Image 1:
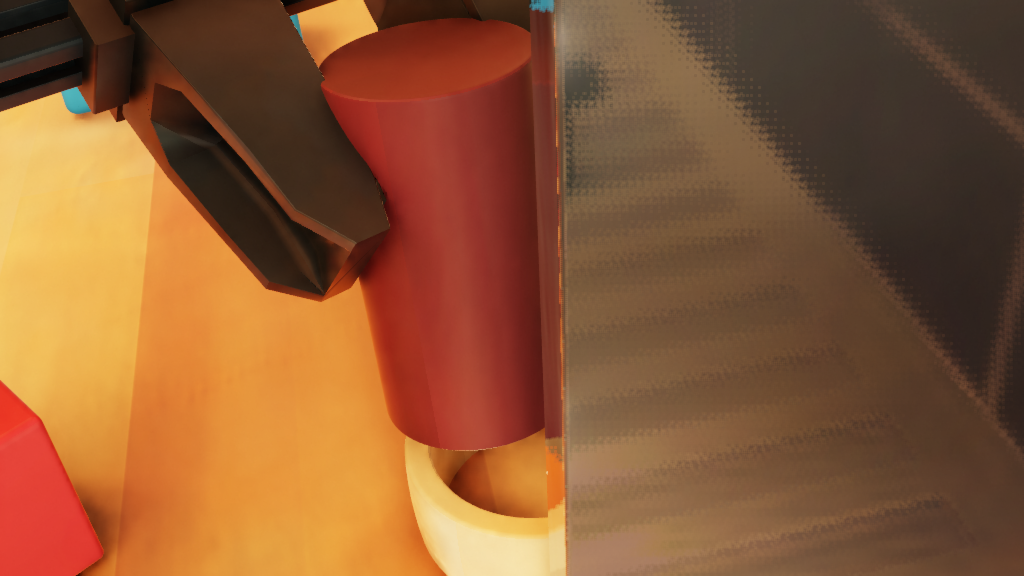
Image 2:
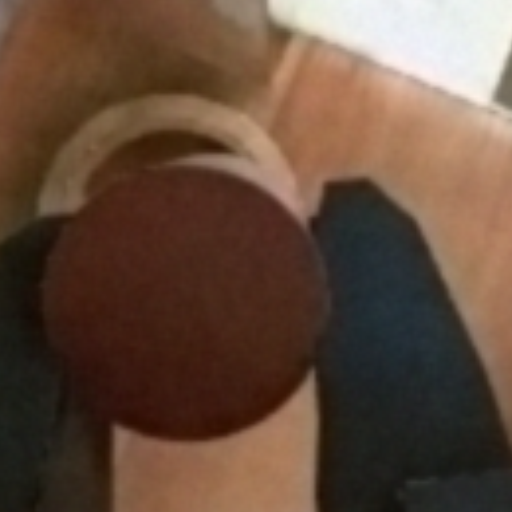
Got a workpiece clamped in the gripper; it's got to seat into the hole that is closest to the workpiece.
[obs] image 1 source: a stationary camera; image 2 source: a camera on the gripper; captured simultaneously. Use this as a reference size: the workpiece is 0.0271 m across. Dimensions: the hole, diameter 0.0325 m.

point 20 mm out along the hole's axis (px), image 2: (162,221)
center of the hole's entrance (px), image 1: (539,430)

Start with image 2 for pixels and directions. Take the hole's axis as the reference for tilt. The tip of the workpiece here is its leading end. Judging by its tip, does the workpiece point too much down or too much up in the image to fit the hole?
up

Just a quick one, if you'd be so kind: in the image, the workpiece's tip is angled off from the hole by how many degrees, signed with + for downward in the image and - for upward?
-6°
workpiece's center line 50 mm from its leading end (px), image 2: (183,305)
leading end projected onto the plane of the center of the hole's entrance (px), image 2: (214,248)

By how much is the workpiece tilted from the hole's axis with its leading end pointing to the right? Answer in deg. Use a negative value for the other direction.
3
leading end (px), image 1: (480,391)
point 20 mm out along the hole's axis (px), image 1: (527,328)

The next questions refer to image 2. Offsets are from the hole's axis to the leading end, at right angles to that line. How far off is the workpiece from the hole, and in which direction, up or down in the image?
3.6 mm down

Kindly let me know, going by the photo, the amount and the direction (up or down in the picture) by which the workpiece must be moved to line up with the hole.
Up, 3.6 mm
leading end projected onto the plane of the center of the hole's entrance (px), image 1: (488,438)
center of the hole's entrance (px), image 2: (168,224)

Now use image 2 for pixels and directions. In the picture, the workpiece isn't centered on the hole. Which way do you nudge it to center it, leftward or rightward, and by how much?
Leftward, 6.8 mm
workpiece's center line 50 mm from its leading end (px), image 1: (427,61)
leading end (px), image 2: (214,248)

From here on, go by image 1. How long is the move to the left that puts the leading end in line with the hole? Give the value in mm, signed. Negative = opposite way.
-7.7

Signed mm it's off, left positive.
7.7 mm
